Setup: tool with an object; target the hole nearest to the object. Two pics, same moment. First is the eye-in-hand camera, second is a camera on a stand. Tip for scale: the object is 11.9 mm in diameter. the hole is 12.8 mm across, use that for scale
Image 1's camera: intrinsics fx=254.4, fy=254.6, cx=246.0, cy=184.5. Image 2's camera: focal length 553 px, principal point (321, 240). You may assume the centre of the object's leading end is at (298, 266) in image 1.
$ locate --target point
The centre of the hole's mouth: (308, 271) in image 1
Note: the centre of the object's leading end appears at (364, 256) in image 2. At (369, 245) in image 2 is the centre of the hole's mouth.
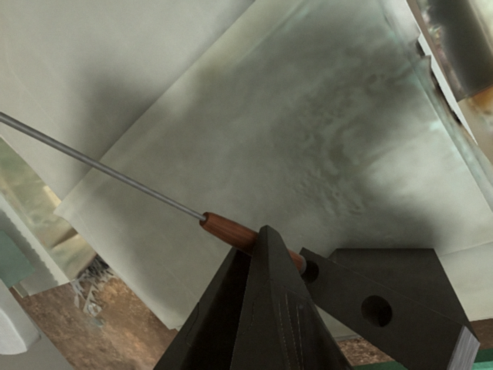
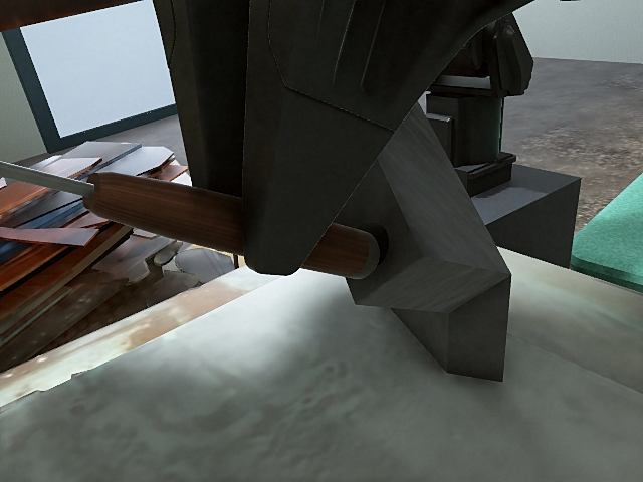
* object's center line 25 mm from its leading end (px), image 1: (271, 252)
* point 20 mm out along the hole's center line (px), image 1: (288, 259)
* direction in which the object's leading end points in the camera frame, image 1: [0.66, 0.46, 0.59]
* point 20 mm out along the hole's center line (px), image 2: (314, 233)
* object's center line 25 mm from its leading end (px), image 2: (293, 239)
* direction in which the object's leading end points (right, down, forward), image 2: [0.67, 0.17, 0.72]
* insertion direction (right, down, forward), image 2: [0.70, 0.14, 0.70]
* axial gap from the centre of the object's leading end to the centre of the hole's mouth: 4.3 mm
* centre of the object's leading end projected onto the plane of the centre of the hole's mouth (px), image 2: (375, 258)
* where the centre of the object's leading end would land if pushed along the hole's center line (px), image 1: (302, 268)
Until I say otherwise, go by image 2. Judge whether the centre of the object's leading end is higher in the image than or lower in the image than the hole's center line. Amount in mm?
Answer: lower, 3.0 mm
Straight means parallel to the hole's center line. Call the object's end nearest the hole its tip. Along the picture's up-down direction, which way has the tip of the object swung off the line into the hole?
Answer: Downward
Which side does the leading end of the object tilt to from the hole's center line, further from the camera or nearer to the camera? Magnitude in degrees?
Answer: further, 2°
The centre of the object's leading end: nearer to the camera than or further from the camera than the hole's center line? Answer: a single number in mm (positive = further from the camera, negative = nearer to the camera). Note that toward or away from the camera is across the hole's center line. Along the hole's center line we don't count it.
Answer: -2.8
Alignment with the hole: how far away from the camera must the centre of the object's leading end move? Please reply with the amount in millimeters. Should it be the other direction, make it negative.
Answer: 2.8
